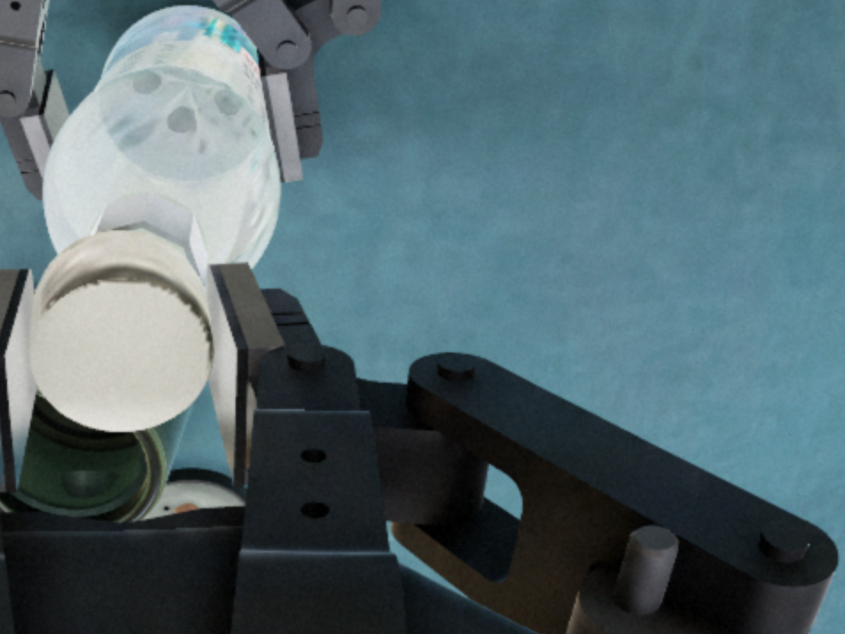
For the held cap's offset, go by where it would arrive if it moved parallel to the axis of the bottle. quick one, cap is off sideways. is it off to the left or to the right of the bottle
to the left
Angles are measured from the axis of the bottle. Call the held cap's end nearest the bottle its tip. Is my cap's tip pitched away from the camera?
Yes.
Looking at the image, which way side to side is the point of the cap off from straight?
Left
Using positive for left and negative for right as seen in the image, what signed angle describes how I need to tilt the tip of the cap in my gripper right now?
-8°
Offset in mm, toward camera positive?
2 mm
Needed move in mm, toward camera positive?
-2 mm
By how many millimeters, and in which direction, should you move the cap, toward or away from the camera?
2 mm away from the camera
